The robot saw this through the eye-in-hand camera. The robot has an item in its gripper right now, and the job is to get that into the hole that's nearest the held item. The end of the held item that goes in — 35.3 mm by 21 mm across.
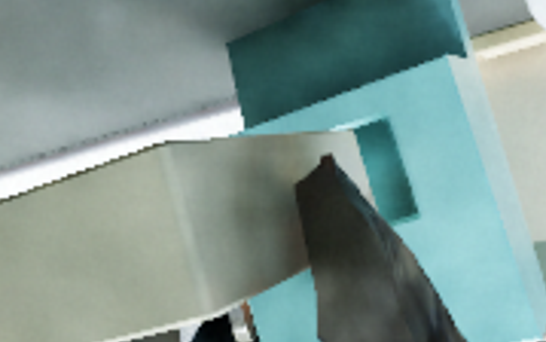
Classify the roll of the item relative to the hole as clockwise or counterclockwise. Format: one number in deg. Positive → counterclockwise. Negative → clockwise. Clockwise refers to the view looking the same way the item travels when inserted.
-1

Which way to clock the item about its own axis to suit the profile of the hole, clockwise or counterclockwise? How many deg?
1 degree counterclockwise

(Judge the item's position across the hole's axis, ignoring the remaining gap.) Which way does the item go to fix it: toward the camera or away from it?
Away from the camera, 4.5 mm.

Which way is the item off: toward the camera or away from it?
Toward the camera, 4.5 mm.

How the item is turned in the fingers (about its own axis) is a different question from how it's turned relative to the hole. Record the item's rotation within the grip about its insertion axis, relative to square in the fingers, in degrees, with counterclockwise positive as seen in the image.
-6°

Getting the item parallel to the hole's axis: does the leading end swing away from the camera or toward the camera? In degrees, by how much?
1 degree toward
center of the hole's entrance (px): (326, 188)
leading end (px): (292, 201)
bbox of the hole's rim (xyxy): [240, 110, 421, 262]
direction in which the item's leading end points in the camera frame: [0.36, -0.03, 0.93]
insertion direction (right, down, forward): [0.37, -0.05, 0.93]
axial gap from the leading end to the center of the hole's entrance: 30.4 mm
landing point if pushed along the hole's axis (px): (343, 185)
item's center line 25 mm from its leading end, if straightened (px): (234, 219)
